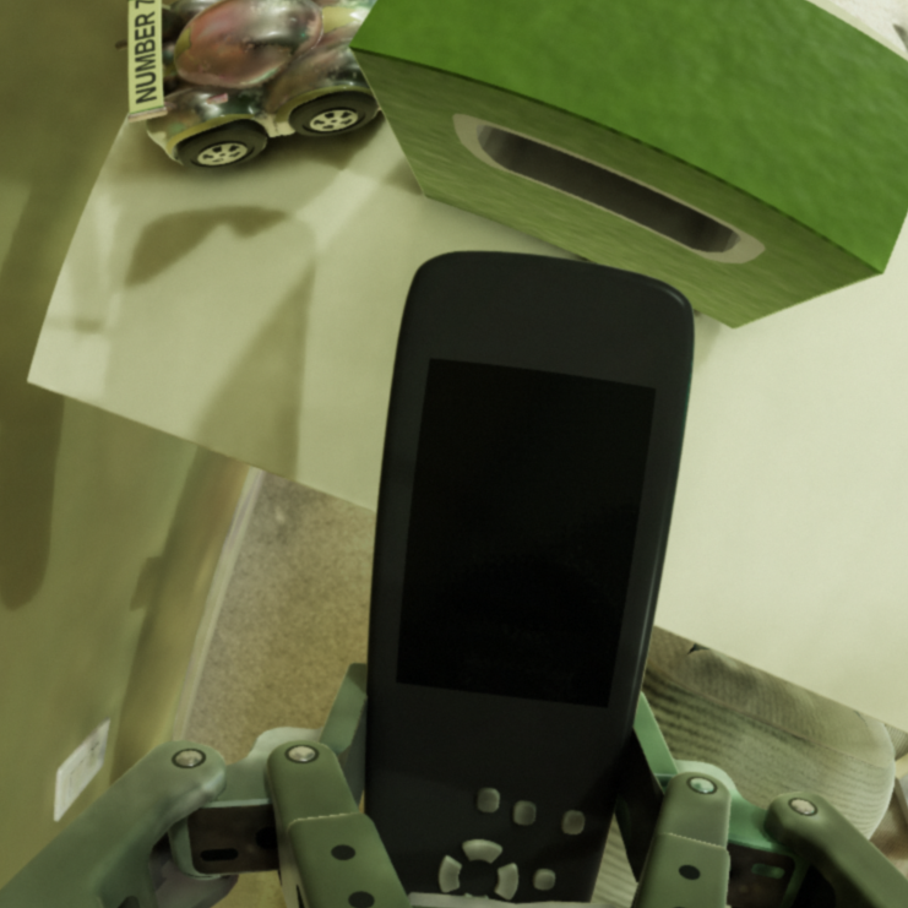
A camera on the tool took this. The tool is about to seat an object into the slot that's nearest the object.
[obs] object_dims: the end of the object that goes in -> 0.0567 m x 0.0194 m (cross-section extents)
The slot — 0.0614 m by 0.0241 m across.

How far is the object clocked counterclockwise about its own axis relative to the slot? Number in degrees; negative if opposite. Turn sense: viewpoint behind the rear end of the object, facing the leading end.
-0.5

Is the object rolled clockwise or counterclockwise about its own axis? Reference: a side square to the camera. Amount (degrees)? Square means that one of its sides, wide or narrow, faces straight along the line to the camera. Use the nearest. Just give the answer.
clockwise, 0.9 deg

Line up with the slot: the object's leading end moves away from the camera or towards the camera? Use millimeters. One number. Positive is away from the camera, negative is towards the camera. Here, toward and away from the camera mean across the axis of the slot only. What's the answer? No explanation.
15

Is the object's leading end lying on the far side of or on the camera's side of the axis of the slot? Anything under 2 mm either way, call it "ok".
camera's side
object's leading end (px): (558, 259)
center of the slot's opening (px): (605, 190)
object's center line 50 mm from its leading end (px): (524, 504)
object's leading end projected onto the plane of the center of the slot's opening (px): (605, 164)
